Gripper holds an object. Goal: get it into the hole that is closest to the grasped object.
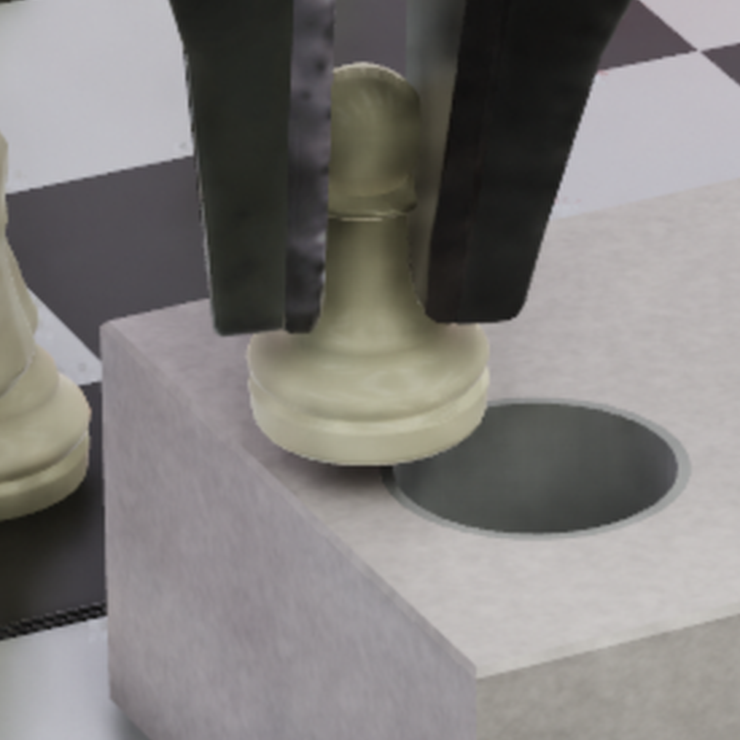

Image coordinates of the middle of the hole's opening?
(535, 467)

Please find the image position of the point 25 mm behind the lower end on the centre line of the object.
(361, 70)

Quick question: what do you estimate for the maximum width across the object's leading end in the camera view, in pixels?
236 px

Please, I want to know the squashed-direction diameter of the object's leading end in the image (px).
111 px

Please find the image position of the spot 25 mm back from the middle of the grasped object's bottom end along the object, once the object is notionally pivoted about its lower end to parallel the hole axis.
(366, 66)

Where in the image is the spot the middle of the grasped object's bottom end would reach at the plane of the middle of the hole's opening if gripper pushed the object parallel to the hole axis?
(370, 451)

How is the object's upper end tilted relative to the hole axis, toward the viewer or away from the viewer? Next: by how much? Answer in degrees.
Toward, 1.1 degrees

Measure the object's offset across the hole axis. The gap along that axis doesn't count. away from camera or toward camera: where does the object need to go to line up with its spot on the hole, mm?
toward camera, 2 mm

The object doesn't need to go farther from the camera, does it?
No, it doesn't.
